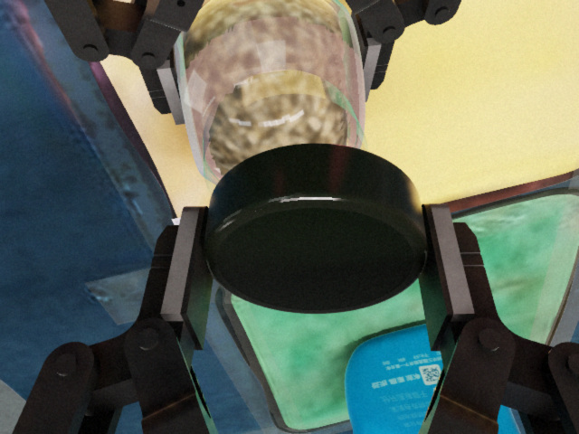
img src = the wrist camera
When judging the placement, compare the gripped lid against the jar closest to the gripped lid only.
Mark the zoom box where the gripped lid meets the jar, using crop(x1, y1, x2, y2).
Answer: crop(200, 10, 490, 300)
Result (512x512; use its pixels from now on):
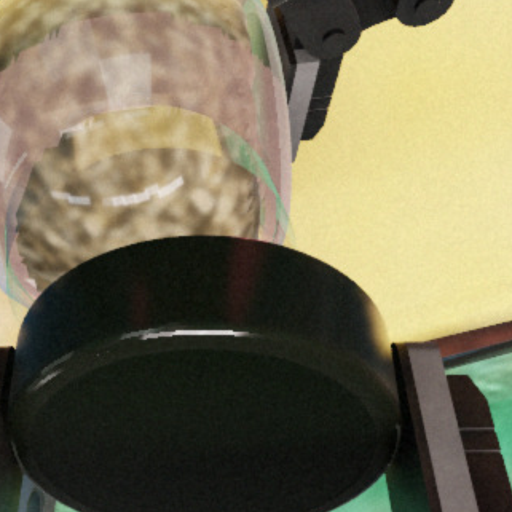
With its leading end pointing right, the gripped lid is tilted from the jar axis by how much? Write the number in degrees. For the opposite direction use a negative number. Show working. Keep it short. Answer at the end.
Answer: Leading end at (201, 364)
10 mm back along its center line: (201, 411)
If it were straight, that would be at (212, 403)
The difference has a component of 12.1 px left
At about 5.92 px/mm, that's 12.1 / 5.92 = 2.0 mm
Its rear end leans asin(2.0 / 10) = 12° that way, so its leading end points right
Final answer: +12
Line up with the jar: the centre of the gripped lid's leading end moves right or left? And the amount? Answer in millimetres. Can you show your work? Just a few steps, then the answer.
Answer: Leading end at (201, 364), jar at (147, 250)
Gap along the axis ≈ 40.6 mm
Pushed straight on, it lands at (166, 238)
Its miss has a component of 21.8 px right
Scale that way ≈ 4.71 px/mm
Offset = 21.8 / 4.71 = 4.6 mm
Final answer: left, 4.6 mm
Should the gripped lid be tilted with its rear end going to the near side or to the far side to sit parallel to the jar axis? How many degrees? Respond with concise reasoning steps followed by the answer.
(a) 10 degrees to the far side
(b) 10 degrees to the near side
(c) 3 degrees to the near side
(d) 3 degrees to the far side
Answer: If it were straight, the gripped lid would be seen about 43° from end-on
It's seen about 53° from end-on
Its rear end leans 53 - 43 = 10° to the far side, so its leading end points to the near side
Final answer: b
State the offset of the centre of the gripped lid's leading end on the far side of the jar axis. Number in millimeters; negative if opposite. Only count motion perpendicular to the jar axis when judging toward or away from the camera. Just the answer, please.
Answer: -1.7
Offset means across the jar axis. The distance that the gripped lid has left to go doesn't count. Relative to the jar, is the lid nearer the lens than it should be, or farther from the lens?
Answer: Nearer
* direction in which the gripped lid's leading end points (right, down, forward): [0.03, -0.80, 0.60]
